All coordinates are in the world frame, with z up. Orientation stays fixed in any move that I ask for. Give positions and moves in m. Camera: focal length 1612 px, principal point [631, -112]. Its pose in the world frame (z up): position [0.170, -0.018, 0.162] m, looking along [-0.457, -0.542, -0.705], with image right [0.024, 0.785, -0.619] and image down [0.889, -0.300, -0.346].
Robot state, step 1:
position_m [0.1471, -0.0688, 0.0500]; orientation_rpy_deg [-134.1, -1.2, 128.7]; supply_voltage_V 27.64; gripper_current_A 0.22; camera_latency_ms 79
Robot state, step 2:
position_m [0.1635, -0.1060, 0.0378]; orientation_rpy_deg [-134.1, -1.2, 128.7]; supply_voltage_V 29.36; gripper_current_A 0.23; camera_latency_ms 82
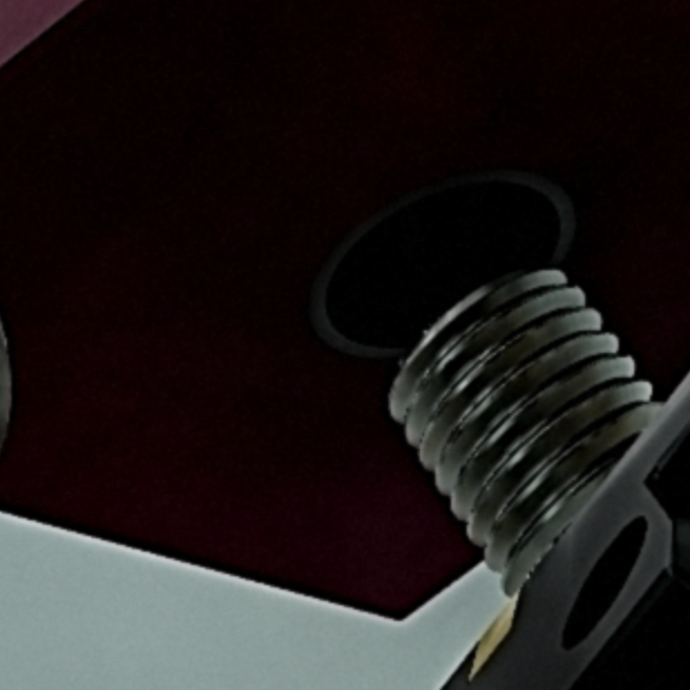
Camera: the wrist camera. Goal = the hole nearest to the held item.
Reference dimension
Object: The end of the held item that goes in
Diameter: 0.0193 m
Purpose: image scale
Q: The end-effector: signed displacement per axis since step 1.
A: [0.0164, -0.0372, -0.0122]
